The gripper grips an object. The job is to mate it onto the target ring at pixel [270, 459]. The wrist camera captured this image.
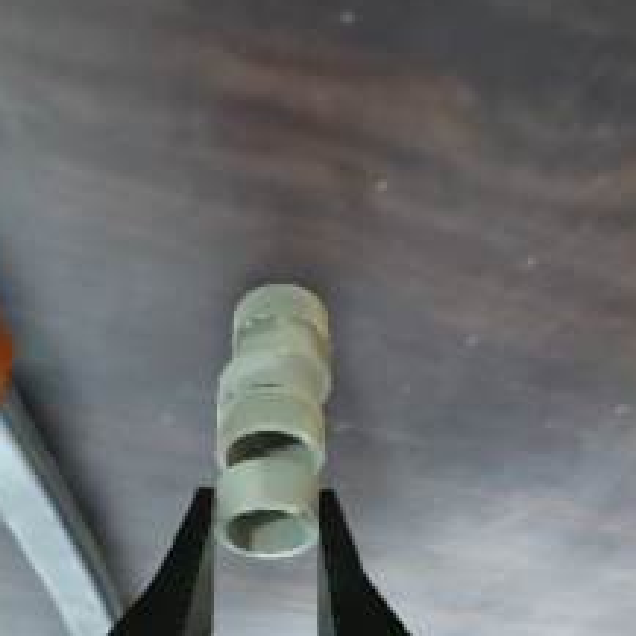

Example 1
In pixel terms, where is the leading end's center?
(269, 487)
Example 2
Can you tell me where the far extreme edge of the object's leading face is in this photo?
(268, 515)
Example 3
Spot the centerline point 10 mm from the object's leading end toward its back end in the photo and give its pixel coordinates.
(268, 530)
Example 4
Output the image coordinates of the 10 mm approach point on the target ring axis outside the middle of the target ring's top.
(269, 501)
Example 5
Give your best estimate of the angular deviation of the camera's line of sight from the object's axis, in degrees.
57
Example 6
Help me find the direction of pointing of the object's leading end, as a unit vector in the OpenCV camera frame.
[-0.03, -0.81, 0.58]
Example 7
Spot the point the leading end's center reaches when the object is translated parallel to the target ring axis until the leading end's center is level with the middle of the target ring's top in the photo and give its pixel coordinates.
(269, 482)
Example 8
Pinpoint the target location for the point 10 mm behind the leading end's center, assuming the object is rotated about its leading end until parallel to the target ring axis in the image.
(268, 529)
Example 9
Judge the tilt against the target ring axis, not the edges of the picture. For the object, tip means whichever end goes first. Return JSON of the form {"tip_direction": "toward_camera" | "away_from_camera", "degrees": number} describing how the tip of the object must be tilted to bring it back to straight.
{"tip_direction": "away_from_camera", "degrees": 3}
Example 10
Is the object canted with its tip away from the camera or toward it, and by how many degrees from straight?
Tip toward the camera, 3°
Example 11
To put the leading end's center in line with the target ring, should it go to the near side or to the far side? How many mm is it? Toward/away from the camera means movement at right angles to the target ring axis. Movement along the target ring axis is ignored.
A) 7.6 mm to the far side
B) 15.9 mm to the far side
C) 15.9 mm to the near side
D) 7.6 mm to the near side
D
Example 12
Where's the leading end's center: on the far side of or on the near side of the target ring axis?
far side
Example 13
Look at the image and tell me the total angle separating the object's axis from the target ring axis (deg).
3
